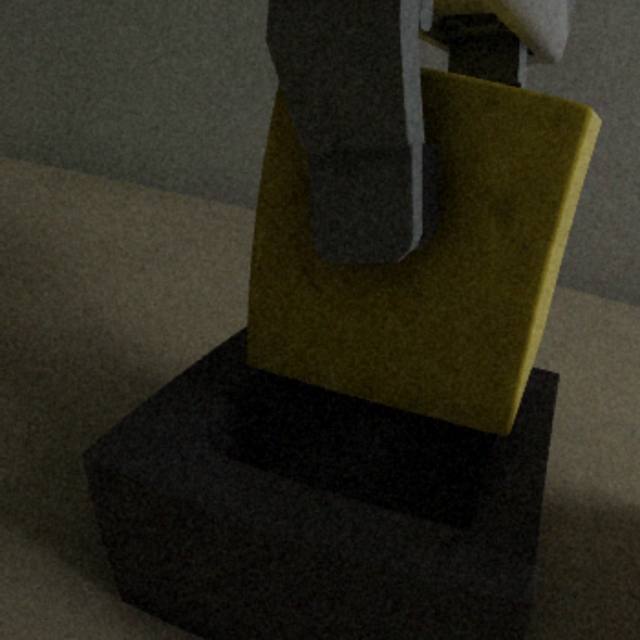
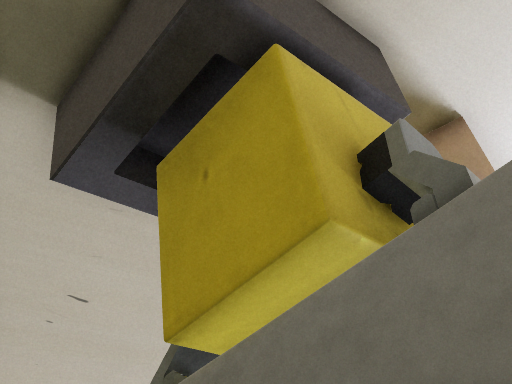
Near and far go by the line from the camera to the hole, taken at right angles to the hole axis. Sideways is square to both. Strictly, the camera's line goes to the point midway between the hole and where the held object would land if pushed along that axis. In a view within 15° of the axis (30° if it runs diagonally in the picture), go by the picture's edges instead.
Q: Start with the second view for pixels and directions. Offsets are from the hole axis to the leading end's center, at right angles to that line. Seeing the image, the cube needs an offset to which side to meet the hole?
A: The left

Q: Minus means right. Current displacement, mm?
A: -16.1 mm

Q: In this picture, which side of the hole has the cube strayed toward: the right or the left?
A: It has strayed toward the right.

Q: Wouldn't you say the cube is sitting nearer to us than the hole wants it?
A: Yes
